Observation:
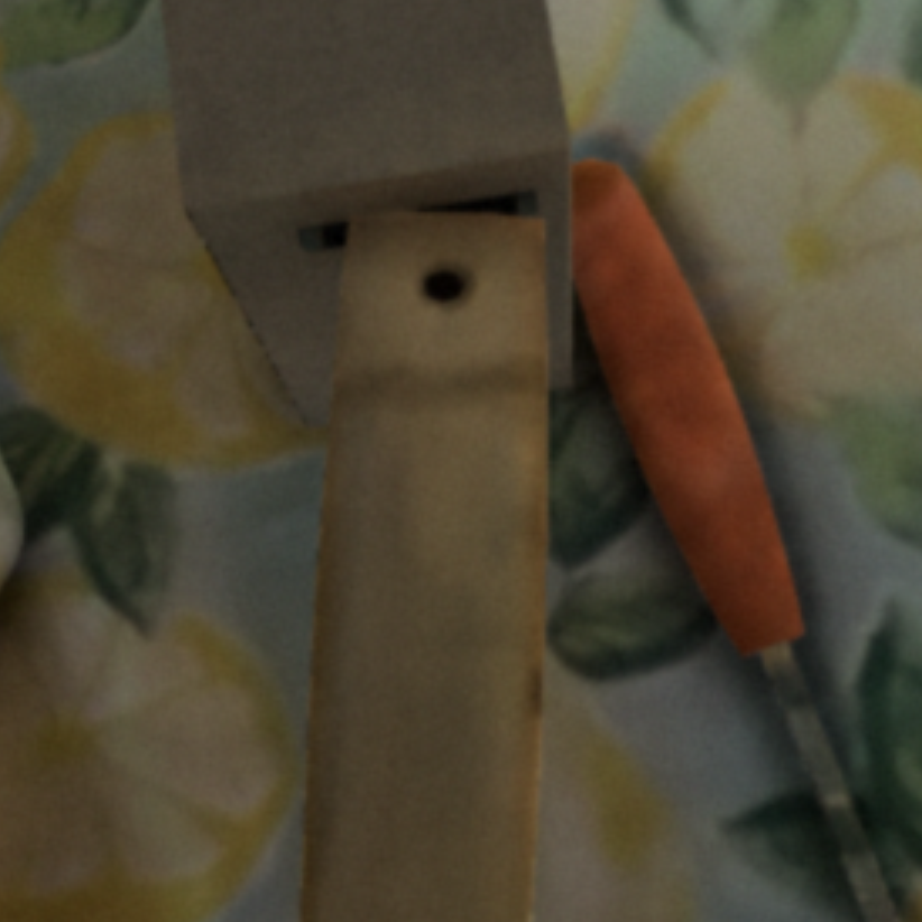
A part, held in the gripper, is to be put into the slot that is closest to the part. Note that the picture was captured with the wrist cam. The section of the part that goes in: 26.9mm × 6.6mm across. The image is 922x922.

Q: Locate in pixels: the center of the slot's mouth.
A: [418, 222]
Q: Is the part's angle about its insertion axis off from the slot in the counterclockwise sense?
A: No.
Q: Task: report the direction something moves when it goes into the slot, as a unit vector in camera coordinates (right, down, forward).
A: [-0.14, -0.96, 0.26]
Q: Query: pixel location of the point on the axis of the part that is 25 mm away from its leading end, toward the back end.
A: [438, 376]
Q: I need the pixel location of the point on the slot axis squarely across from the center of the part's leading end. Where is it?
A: [421, 241]
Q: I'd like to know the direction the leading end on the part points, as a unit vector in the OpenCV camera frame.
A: [0.03, -0.86, 0.51]
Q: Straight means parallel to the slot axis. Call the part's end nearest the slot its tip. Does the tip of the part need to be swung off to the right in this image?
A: No.
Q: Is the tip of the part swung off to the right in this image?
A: Yes.
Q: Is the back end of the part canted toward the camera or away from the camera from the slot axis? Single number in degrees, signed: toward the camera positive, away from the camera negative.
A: 16
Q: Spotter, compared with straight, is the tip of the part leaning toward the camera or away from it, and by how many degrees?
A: Away from the camera, 16°
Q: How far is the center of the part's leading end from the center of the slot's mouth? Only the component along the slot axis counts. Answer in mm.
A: 2.8 mm
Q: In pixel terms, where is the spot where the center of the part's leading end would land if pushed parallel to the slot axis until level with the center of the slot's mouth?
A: [441, 203]
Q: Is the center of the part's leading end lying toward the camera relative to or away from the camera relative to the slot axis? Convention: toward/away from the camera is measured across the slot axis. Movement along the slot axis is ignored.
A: Toward
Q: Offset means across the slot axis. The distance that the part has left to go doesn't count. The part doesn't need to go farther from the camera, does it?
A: Yes, it does.
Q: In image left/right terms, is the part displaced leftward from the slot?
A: No
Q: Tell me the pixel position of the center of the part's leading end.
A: [444, 223]
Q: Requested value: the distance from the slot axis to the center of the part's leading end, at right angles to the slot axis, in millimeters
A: 6.1
